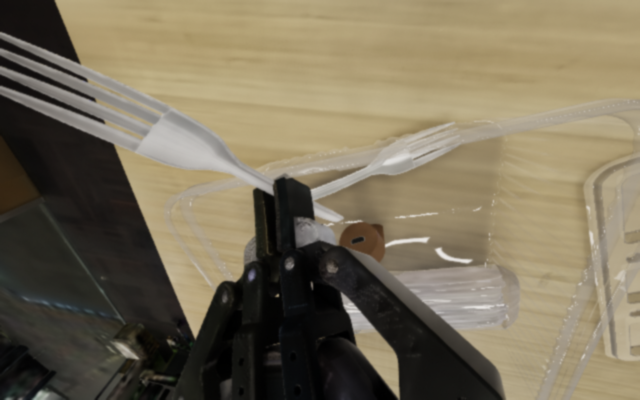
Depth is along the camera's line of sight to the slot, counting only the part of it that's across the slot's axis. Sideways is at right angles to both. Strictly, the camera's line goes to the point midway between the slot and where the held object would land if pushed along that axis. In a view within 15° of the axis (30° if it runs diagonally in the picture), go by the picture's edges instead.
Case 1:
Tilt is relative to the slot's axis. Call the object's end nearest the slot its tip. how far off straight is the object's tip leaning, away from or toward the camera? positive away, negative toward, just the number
+4°

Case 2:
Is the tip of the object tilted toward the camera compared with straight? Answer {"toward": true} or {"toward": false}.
{"toward": false}

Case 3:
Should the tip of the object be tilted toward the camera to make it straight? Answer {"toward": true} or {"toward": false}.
{"toward": true}

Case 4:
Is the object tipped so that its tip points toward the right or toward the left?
Its tip points toward the right.

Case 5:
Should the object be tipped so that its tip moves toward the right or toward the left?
Its tip should move toward the left.
